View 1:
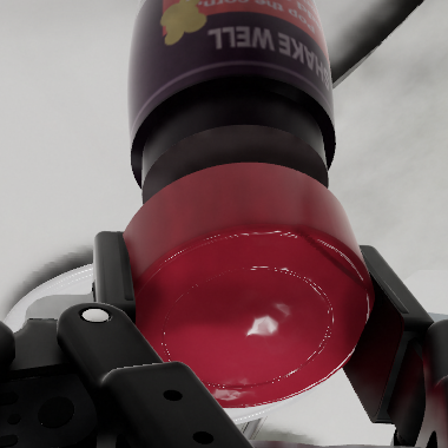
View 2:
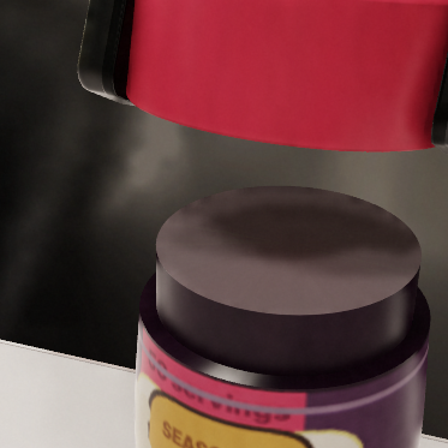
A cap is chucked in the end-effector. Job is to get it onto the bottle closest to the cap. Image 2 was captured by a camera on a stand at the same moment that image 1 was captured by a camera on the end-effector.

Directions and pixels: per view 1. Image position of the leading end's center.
(232,262)
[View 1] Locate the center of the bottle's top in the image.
(233,194)
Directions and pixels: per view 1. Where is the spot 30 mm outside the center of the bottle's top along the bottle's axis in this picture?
(240,303)
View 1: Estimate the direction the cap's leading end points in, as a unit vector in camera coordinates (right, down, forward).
[-0.02, -0.73, 0.68]
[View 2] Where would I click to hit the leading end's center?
(288,111)
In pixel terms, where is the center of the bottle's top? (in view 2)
(287,244)
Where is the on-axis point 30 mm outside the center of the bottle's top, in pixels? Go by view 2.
(299,63)
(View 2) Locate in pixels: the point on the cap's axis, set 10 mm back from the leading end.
(298,44)
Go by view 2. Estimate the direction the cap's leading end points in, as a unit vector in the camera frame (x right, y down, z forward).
[-0.10, 0.92, 0.38]
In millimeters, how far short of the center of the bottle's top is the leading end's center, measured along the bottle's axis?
21.2 mm
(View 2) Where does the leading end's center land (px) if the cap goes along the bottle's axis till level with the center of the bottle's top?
(280,235)
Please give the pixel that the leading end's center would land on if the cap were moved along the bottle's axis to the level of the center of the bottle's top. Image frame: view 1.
(228,186)
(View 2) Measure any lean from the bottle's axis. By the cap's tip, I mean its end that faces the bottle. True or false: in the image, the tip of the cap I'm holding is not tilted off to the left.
False
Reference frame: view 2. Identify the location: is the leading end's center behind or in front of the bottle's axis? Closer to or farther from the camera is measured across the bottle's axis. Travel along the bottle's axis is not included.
behind
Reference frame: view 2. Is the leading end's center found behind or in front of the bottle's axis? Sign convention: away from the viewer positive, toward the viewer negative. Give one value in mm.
2.9
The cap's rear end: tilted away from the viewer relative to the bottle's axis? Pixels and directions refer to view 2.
yes
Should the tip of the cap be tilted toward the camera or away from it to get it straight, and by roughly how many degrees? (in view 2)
Away from the camera, 12°
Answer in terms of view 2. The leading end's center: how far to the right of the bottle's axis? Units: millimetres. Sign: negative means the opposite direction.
-1.2
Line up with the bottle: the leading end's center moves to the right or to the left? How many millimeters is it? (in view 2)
1.2 mm right
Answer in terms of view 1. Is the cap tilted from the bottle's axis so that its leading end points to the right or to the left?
left
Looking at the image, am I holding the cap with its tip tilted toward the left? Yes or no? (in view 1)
Yes
